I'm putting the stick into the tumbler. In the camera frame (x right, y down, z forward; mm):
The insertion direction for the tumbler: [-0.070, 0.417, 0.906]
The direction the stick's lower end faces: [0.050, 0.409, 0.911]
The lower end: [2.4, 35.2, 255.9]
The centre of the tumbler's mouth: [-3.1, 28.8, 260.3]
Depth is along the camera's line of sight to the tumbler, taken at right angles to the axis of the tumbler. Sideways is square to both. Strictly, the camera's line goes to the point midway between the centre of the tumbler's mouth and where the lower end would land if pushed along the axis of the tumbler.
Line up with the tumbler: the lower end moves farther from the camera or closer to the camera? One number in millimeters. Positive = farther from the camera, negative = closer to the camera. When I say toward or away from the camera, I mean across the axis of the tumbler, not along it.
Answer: 6

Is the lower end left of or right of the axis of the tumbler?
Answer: right

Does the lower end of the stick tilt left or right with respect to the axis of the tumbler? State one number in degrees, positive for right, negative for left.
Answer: 7
